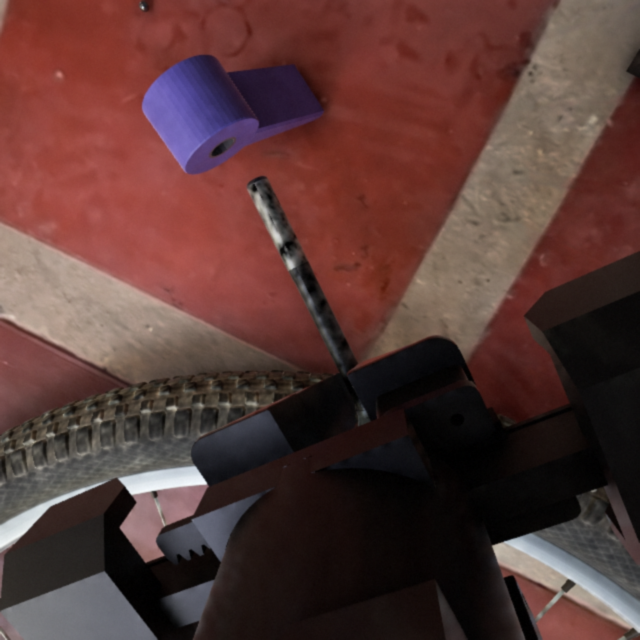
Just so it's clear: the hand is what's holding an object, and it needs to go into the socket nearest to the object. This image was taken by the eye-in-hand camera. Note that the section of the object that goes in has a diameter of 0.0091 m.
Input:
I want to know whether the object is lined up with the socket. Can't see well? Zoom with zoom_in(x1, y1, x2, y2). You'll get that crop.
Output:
zoom_in(170, 130, 330, 290)
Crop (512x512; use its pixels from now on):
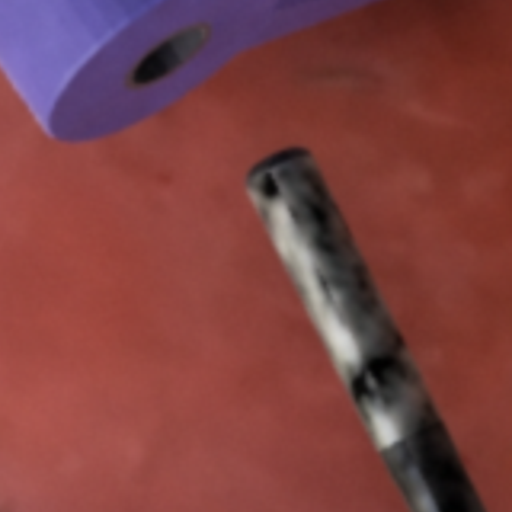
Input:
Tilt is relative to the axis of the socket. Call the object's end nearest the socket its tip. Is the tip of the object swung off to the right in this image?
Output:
Yes.
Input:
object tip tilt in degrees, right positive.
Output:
8.1
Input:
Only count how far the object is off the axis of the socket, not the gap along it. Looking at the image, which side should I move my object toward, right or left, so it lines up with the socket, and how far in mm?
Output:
Left, 3.4 mm
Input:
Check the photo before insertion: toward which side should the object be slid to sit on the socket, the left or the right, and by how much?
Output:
The left, 3.4 mm
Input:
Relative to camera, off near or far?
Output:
Far
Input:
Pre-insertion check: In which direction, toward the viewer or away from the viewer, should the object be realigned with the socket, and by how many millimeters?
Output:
Toward the viewer, 3.5 mm
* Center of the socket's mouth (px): (168, 56)
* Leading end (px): (274, 161)
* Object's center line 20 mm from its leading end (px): (347, 308)
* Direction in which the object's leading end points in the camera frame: [-0.44, -0.89, -0.09]
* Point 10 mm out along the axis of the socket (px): (217, 127)
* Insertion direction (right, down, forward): [-0.57, -0.82, -0.11]
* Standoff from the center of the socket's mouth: 16.3 mm
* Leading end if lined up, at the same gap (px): (247, 172)
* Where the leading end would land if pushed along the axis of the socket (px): (196, 47)
